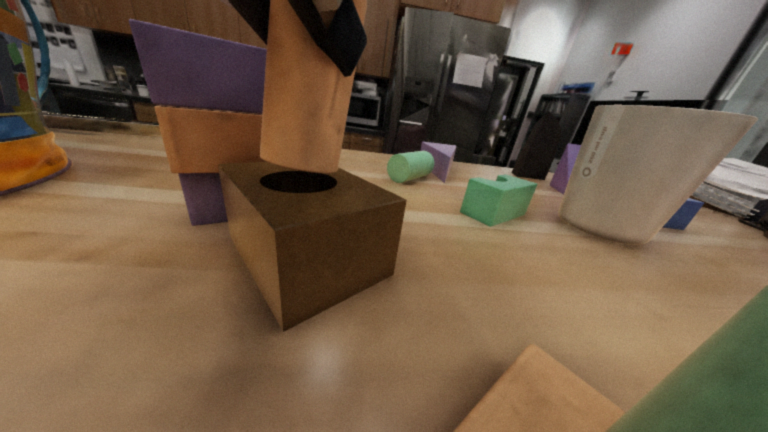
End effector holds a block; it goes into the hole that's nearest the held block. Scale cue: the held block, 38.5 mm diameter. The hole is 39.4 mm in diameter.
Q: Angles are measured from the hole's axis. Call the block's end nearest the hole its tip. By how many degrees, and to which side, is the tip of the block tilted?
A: 8.3° to the left
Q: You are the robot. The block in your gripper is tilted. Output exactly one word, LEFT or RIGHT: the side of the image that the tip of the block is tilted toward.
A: LEFT
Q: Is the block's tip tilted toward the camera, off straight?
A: Yes.
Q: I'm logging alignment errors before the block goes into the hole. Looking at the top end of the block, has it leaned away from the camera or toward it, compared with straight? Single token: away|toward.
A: away
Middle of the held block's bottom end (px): [300, 163]
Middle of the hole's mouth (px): [300, 180]
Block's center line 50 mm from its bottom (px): [314, 55]
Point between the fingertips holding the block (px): [326, 57]
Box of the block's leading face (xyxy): [259, 154, 337, 173]
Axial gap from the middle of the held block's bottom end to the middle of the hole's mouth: 9.3 mm
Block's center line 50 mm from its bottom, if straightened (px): [297, 49]
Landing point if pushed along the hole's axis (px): [301, 180]
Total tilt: 8.9°
